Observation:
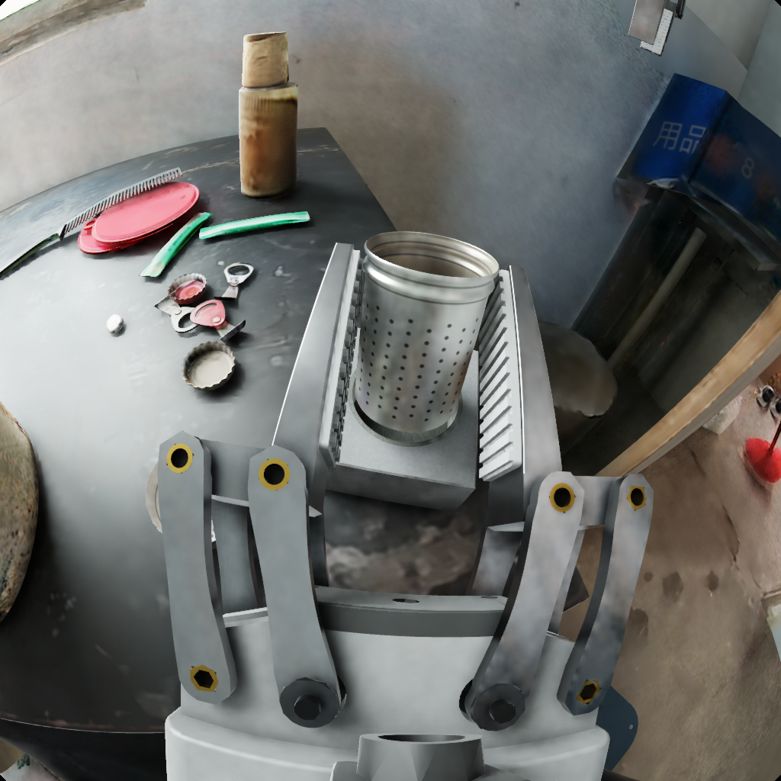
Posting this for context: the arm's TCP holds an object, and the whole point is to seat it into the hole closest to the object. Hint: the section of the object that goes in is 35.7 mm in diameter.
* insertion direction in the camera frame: [-0.11, 0.57, 0.81]

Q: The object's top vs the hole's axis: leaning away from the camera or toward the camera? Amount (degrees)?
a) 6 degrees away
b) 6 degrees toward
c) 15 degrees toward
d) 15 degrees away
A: d

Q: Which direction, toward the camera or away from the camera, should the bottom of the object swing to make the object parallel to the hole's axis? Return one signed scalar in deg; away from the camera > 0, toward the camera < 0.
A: 15
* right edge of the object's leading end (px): (454, 409)
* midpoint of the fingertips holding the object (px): (426, 285)
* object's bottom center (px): (405, 398)
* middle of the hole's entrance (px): (406, 394)

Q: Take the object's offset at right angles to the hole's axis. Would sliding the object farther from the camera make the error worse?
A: No

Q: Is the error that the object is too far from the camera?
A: No
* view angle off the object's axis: 50 degrees
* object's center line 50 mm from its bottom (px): (431, 263)
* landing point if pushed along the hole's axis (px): (402, 410)
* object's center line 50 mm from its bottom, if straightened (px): (434, 288)
